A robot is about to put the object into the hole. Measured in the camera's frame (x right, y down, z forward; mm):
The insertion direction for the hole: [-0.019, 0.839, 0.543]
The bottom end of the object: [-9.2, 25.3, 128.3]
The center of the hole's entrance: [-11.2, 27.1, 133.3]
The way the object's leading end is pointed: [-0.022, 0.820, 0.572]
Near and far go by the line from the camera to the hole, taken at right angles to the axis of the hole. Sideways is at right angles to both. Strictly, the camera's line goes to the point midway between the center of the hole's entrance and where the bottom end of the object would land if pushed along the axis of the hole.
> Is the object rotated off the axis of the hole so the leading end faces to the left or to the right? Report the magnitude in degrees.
0 deg
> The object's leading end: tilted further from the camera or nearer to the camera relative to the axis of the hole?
further
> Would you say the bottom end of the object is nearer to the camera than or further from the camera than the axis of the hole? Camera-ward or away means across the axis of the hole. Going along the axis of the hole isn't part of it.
nearer
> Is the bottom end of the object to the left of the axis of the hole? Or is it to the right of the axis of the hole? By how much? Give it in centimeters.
0.16 cm right
